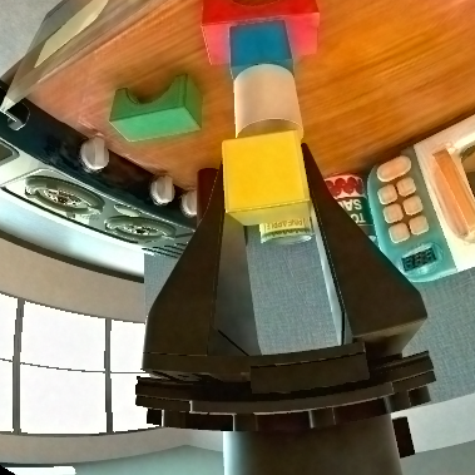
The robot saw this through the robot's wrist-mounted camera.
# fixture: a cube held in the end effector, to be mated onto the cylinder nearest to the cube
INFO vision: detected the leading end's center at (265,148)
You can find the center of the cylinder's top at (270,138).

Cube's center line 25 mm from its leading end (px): (272,207)
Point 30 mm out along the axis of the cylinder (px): (277,204)
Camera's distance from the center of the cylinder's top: 15.0 cm
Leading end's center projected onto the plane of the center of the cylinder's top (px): (264,135)
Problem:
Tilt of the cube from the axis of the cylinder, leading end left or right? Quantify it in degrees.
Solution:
Left, 0.9 degrees
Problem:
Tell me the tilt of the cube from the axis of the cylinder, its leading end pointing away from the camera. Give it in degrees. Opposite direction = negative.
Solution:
-6.8
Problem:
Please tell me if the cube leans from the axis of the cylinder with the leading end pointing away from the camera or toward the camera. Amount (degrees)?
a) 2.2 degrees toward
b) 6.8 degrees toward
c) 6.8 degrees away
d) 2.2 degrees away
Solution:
b
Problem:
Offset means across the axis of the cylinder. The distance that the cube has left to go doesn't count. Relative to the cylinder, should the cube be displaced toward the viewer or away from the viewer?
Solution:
Away from the viewer
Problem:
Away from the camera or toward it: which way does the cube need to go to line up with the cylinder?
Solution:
away
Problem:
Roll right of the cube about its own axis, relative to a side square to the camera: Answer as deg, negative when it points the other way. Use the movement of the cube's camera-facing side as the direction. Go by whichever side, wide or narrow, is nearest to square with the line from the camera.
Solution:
-6.5
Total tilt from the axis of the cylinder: 6.8 degrees
